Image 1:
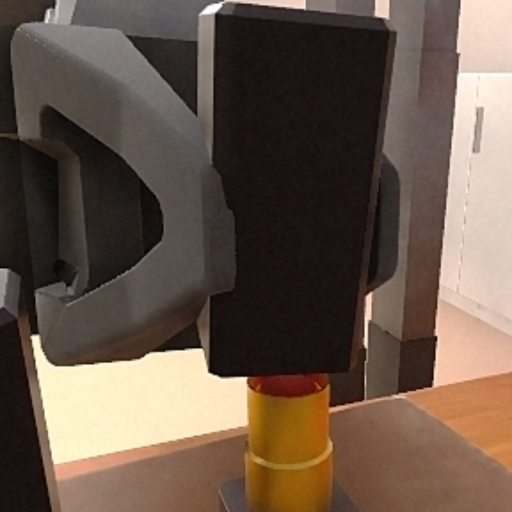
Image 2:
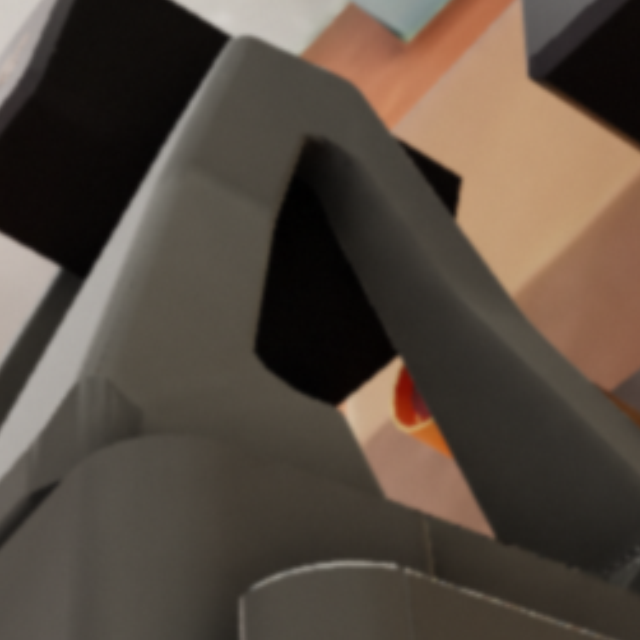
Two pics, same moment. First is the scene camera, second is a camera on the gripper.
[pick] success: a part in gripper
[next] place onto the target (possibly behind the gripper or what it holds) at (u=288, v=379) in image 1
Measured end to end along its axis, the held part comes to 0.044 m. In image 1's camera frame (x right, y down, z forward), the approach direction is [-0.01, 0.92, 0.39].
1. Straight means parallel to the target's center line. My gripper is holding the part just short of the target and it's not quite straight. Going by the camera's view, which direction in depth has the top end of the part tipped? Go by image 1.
Toward the camera
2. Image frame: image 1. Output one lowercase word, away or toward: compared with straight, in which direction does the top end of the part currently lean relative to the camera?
toward
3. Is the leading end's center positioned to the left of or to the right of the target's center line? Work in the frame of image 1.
Left
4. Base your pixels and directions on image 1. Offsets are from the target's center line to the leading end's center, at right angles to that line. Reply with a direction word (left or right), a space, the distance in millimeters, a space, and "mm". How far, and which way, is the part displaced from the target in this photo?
left 2.4 mm
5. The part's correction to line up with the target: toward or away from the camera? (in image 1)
Away
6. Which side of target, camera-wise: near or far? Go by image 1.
Near.
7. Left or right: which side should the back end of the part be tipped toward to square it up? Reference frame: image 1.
Left
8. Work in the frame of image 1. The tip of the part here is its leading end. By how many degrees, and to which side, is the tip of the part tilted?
4° to the left
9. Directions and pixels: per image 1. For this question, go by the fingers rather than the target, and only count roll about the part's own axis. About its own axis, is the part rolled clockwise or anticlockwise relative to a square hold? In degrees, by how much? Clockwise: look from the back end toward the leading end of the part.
Clockwise, 7°
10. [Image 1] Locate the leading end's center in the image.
(272, 342)
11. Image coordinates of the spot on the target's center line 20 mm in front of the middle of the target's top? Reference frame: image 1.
(287, 256)
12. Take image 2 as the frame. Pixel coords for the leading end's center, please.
(390, 294)
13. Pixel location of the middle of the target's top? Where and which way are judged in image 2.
(431, 370)
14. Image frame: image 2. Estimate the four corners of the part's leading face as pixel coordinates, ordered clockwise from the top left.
(348, 270), (464, 165), (440, 321), (316, 424)
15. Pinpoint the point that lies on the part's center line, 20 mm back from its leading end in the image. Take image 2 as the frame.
(221, 194)
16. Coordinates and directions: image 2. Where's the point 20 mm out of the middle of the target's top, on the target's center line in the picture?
(270, 277)
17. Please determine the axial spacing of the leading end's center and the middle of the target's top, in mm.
8.0 mm
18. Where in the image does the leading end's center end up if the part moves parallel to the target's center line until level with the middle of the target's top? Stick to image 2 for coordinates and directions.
(453, 331)
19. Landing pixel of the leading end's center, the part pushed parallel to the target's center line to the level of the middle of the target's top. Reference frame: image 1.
(273, 391)
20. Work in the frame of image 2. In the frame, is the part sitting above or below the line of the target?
Above
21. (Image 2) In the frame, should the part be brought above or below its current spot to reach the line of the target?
Below
